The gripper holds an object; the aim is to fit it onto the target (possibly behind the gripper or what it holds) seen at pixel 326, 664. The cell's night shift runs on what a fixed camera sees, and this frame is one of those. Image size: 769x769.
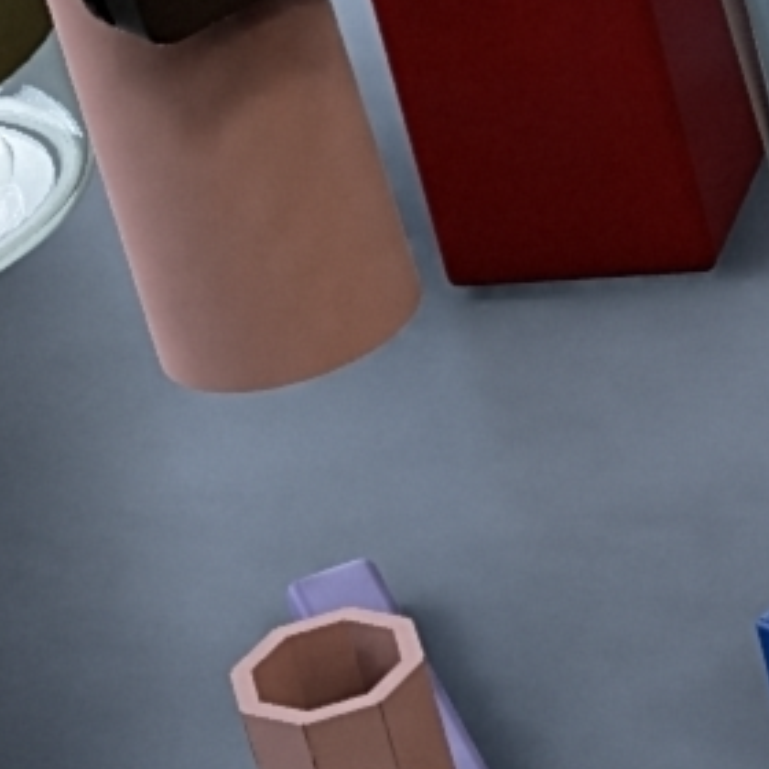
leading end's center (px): [290, 323]
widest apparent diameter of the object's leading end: 271 px
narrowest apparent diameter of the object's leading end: 115 px
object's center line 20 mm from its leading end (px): [206, 56]
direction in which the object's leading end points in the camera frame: [0.28, 0.89, 0.37]
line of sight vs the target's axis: 58°
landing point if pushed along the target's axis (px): [380, 637]
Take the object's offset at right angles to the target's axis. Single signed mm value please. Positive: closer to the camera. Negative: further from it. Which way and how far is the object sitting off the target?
-1
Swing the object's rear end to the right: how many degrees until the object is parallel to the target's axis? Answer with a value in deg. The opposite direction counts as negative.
+1
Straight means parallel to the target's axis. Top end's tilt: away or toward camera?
away
